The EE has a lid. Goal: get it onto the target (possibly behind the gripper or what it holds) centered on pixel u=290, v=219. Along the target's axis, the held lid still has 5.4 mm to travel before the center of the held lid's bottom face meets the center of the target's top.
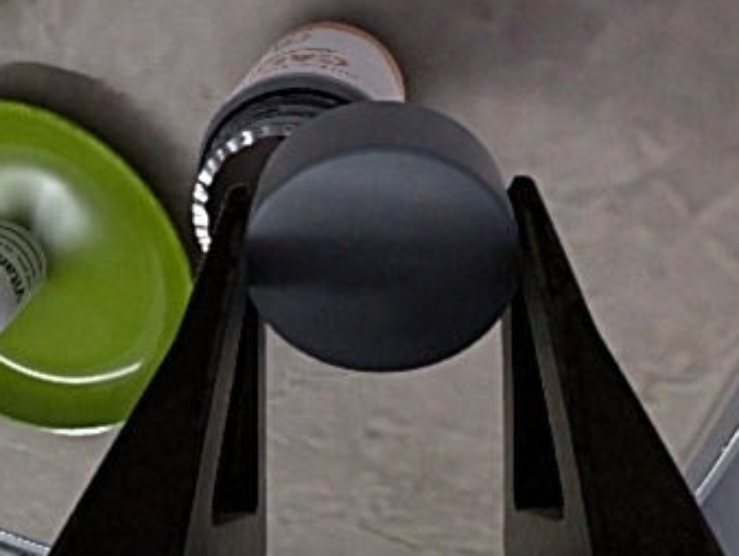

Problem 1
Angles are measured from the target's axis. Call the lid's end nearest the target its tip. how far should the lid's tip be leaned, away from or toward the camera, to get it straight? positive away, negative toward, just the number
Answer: +8°

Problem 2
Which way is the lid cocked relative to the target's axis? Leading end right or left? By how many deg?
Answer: 2° left

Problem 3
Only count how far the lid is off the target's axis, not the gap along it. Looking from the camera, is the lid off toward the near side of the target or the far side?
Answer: Near side

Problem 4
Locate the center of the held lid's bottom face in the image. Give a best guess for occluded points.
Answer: x=381, y=218

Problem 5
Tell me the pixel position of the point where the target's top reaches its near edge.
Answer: x=304, y=124

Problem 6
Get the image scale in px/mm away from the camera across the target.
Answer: 4.4

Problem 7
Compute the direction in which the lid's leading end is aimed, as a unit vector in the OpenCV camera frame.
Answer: [0.06, -0.52, 0.85]

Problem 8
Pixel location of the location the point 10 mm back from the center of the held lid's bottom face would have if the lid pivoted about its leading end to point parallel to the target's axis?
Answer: x=380, y=241

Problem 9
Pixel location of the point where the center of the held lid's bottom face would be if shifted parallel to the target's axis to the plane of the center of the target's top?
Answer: x=381, y=207

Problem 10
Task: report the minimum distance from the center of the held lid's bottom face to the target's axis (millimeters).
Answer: 18.8
